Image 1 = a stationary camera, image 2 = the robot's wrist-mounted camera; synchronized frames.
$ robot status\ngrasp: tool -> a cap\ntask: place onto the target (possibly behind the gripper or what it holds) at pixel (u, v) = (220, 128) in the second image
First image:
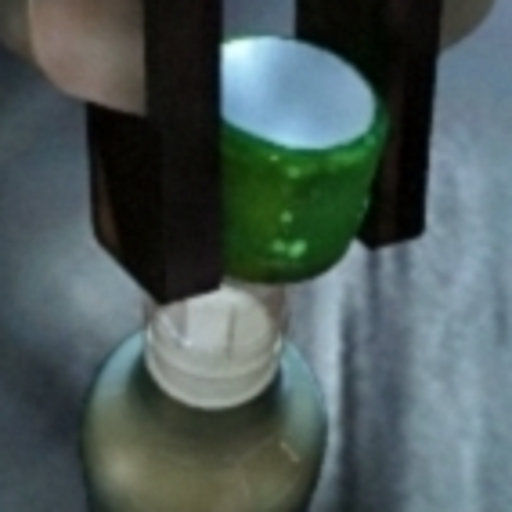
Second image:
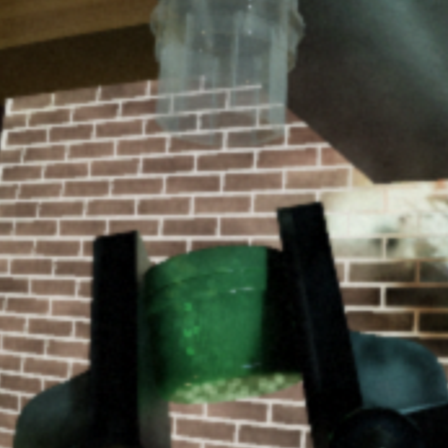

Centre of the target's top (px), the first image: (222, 248)
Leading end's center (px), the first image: (256, 214)
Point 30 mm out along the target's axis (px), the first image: (234, 124)
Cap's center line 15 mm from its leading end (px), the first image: (280, 123)
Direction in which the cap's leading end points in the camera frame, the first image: [-0.26, 0.71, 0.66]
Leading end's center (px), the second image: (215, 271)
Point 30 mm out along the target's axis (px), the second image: (208, 318)
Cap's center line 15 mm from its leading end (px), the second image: (229, 360)
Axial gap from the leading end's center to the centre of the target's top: 22 mm
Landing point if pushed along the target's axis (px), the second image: (223, 143)
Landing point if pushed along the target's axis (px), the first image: (245, 296)
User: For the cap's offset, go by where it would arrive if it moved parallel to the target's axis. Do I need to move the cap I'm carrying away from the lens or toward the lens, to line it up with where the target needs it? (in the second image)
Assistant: I need to move it toward the lens.
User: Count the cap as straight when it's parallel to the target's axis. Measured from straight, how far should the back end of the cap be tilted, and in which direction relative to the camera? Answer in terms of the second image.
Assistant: 11.6°, away from the camera
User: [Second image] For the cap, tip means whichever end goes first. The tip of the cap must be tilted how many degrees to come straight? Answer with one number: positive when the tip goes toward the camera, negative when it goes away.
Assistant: +11.6°
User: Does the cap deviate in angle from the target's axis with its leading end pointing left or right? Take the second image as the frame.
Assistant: Left
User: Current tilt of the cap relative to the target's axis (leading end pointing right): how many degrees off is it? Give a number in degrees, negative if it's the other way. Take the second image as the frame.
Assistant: -11.2
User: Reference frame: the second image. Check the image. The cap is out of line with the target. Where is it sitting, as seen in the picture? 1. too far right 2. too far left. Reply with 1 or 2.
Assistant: 1
